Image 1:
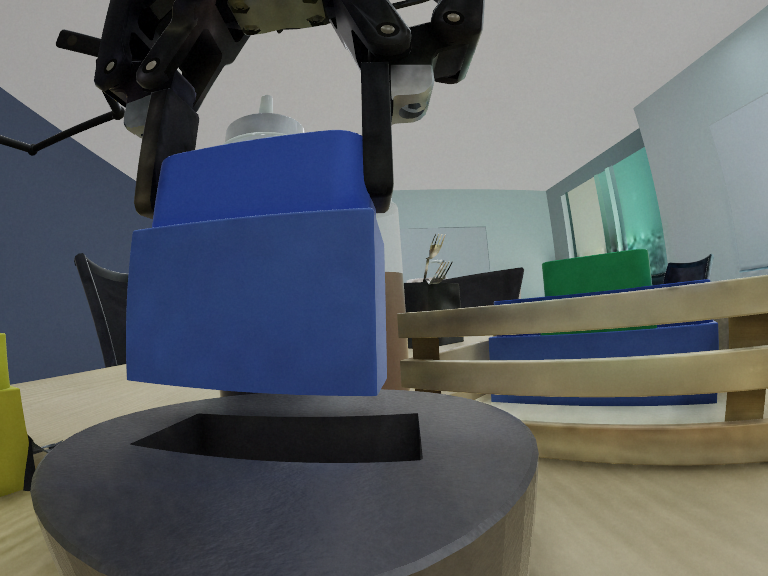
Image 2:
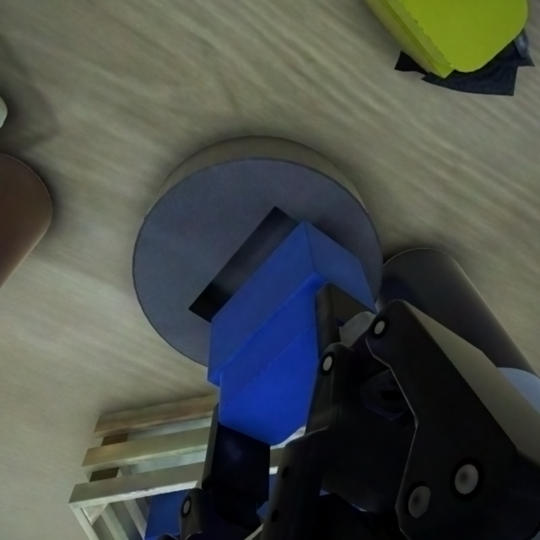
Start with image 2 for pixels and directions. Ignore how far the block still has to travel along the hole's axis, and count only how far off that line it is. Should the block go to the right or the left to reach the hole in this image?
The left

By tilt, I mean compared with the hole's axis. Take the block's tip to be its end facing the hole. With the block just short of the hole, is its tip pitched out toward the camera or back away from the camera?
Out toward the camera
